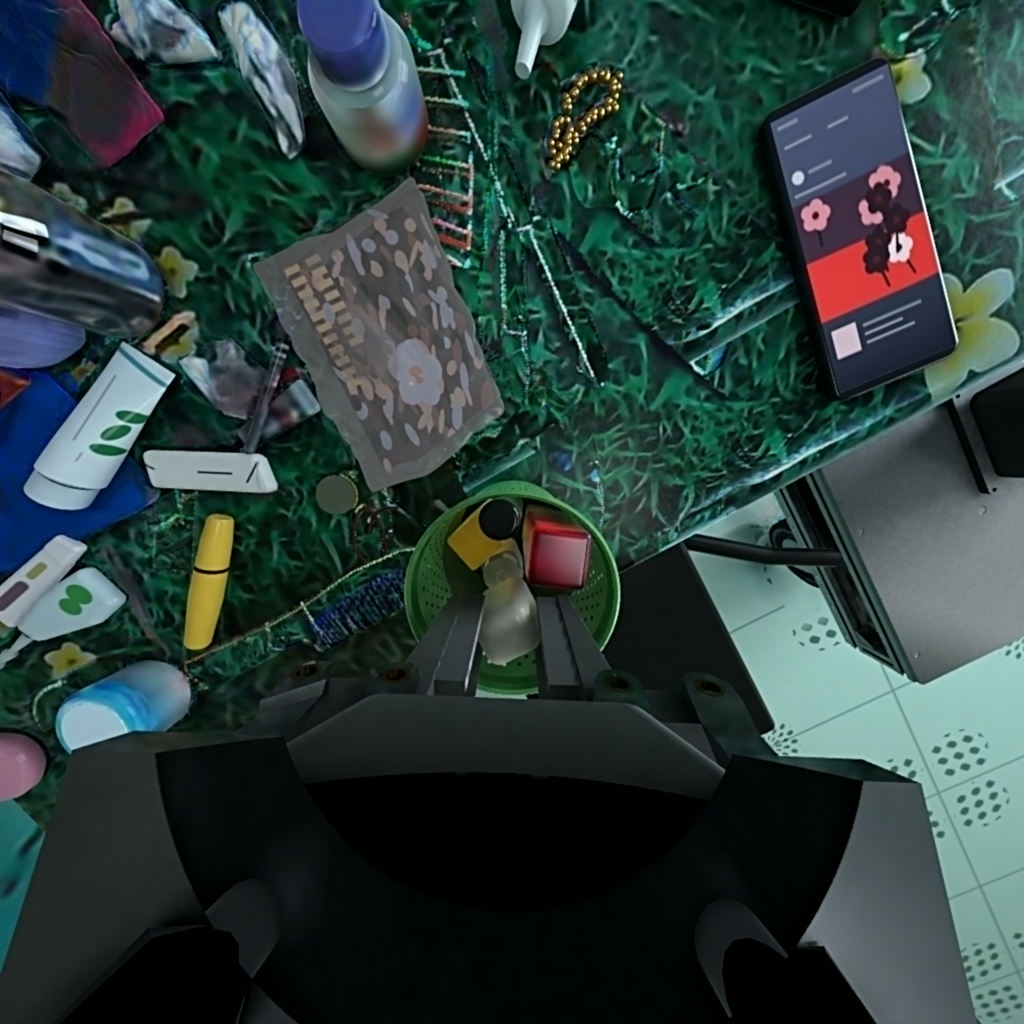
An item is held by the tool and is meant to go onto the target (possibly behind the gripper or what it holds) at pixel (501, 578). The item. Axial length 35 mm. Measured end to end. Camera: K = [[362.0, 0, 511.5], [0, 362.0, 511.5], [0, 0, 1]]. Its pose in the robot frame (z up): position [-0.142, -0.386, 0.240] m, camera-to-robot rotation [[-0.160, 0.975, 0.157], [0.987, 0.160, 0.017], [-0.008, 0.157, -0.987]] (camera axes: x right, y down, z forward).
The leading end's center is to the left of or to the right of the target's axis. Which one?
right
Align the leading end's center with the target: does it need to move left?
yes
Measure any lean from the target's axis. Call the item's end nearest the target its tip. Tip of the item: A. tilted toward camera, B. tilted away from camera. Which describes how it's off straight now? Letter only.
B
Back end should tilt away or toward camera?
away
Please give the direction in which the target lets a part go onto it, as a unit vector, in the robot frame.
[0.00, 0.00, -1.00]
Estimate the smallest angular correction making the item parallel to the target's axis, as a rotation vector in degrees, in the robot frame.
[0, 3, 0]
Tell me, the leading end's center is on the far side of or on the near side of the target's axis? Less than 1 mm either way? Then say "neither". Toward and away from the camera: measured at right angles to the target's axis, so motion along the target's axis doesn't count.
neither
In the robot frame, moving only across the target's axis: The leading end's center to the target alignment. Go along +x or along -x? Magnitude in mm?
+x, 1 mm
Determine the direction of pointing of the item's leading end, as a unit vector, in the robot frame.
[0.05, 0.01, -1.00]
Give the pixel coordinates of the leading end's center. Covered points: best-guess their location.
[509, 602]
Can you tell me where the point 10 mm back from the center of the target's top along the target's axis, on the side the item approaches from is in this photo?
[500, 585]
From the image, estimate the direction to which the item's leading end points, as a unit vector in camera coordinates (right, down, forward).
[0.01, -0.11, 0.99]
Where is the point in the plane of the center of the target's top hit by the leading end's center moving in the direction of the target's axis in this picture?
[510, 578]
